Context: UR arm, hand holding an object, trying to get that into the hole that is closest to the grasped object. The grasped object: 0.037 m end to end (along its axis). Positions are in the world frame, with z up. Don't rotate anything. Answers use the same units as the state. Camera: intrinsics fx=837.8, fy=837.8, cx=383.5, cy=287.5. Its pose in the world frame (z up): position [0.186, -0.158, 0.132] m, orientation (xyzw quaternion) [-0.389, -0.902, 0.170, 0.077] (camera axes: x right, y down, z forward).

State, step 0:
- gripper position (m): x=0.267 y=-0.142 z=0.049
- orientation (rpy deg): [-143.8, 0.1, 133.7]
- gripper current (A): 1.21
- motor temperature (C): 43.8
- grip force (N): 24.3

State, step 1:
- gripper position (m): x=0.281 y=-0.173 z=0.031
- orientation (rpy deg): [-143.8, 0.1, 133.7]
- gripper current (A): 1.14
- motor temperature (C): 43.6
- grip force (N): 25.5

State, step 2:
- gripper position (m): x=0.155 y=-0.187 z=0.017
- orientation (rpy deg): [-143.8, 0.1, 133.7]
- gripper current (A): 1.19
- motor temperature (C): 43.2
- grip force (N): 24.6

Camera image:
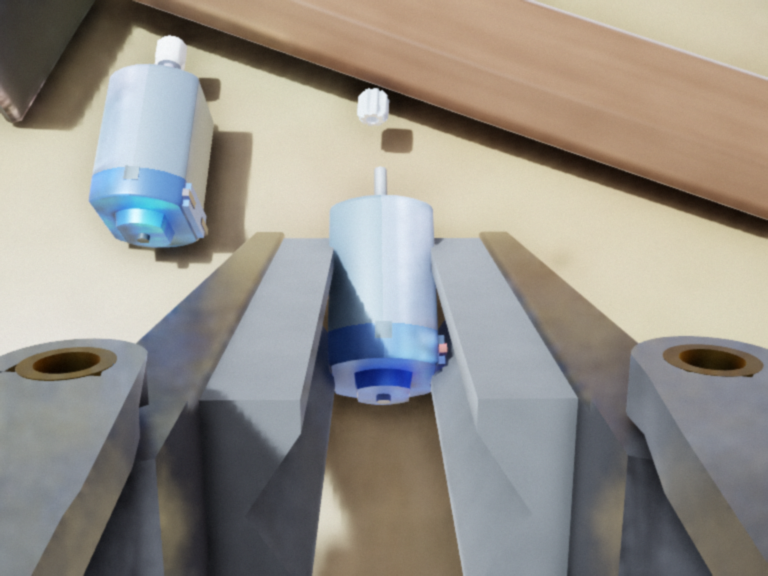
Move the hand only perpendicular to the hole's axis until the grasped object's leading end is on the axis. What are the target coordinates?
x=0.156 y=-0.189 z=0.008
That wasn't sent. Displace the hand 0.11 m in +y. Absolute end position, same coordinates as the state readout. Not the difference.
x=0.155 y=-0.077 z=0.017
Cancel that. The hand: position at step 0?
x=0.267 y=-0.142 z=0.049
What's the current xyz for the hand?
x=0.155 y=-0.187 z=0.017
